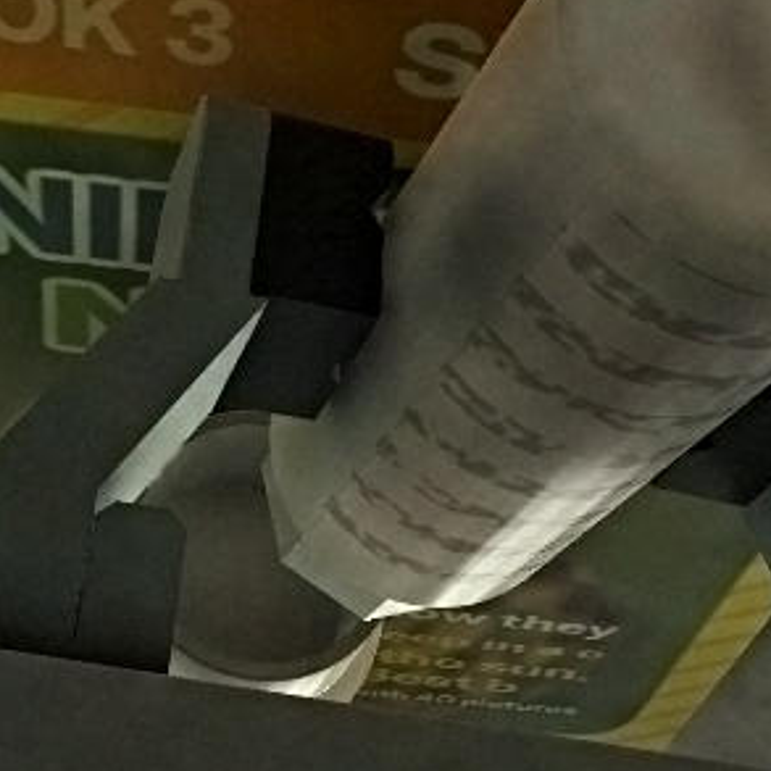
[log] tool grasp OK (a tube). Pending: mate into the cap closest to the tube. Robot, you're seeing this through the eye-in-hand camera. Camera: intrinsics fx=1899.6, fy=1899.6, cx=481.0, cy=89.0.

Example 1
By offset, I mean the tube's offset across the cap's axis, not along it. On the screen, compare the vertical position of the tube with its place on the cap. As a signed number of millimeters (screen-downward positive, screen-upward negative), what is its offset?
+2 mm
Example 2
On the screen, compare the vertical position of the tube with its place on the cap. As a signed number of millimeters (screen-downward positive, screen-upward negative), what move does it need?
-2 mm
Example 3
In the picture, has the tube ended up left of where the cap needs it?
No
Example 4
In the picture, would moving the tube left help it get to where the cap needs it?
Yes
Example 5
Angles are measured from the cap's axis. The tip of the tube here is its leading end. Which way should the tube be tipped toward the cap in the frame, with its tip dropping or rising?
dropping
